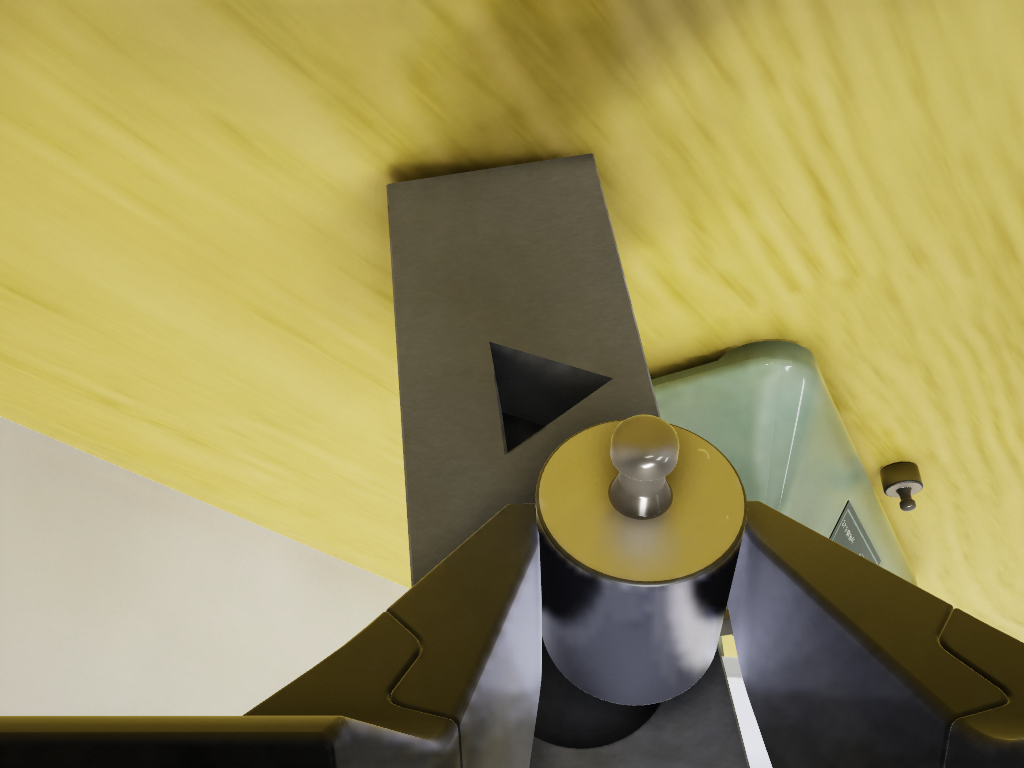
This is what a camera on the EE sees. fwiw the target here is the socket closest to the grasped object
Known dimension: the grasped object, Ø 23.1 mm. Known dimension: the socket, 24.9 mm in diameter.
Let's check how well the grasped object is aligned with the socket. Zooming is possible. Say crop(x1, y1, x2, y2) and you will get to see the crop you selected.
crop(310, 268, 810, 768)
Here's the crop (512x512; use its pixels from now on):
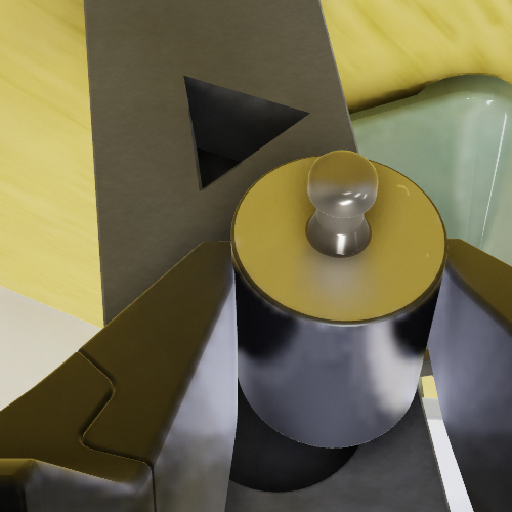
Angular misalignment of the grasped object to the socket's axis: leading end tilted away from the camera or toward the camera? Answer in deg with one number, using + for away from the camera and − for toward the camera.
-12
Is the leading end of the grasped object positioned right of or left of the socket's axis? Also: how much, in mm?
6.6 mm right
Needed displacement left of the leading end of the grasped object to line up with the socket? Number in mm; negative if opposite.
6.6
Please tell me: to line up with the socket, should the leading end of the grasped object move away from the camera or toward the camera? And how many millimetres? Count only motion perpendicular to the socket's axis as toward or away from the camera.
3.0 mm toward
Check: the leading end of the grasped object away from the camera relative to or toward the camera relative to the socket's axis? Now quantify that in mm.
3.0 mm away
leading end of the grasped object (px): [326, 362]
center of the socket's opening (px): [274, 389]
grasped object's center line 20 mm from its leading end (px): [334, 269]
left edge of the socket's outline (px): [179, 386]
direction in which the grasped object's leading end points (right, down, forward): [0.04, 0.71, 0.70]
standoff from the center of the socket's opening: 2.5 mm
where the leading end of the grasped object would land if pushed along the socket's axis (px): [325, 368]
